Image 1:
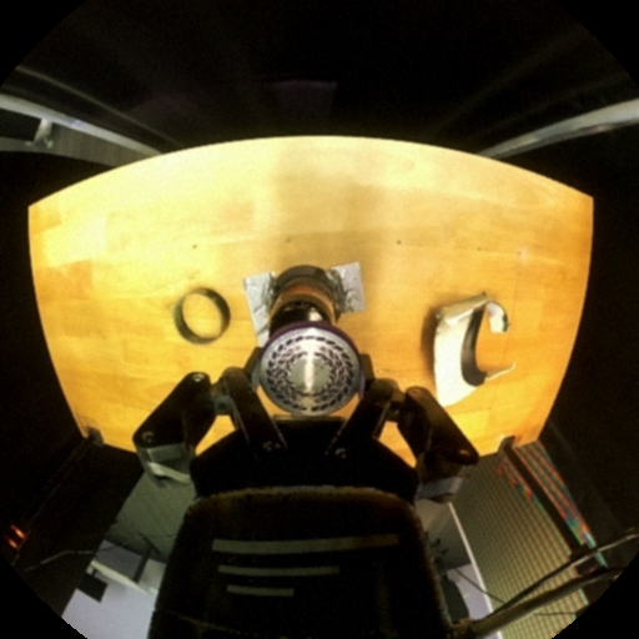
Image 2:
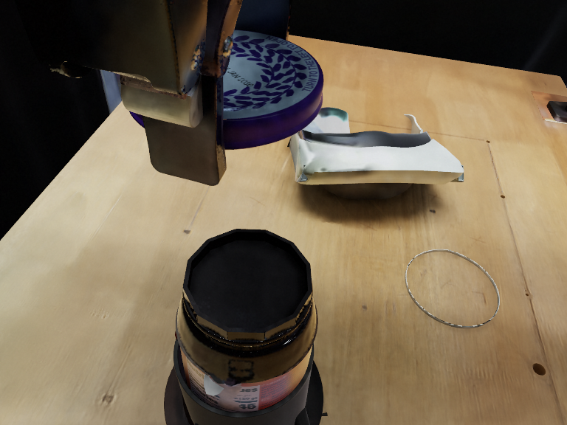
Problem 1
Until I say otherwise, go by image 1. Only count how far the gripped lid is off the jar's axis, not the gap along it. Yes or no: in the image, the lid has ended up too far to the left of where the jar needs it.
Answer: No
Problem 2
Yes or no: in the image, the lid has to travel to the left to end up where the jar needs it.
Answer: Yes
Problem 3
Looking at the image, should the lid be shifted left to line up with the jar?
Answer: Yes
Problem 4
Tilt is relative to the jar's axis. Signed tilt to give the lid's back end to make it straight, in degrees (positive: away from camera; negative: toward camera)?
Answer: +2°
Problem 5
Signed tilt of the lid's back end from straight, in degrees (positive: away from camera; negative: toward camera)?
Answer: -2°
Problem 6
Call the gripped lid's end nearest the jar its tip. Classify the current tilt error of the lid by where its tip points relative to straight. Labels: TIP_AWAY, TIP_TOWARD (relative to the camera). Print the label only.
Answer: TIP_AWAY
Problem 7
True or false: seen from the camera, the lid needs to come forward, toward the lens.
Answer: False
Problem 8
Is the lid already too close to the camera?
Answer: Yes
